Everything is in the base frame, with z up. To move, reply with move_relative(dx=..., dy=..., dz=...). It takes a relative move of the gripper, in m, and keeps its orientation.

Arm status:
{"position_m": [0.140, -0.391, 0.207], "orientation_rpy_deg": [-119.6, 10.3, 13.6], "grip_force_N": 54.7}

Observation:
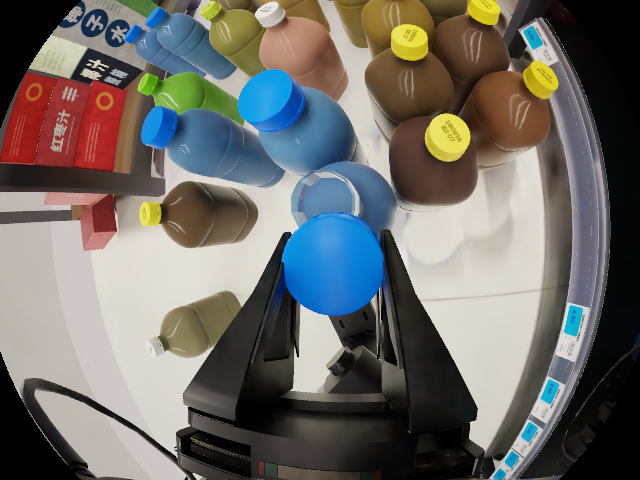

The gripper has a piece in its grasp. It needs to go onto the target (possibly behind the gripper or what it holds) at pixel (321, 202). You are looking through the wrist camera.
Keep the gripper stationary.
move_relative(dx=0.000, dy=0.000, dz=0.000)
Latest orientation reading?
[-119.6, 10.3, 13.6]
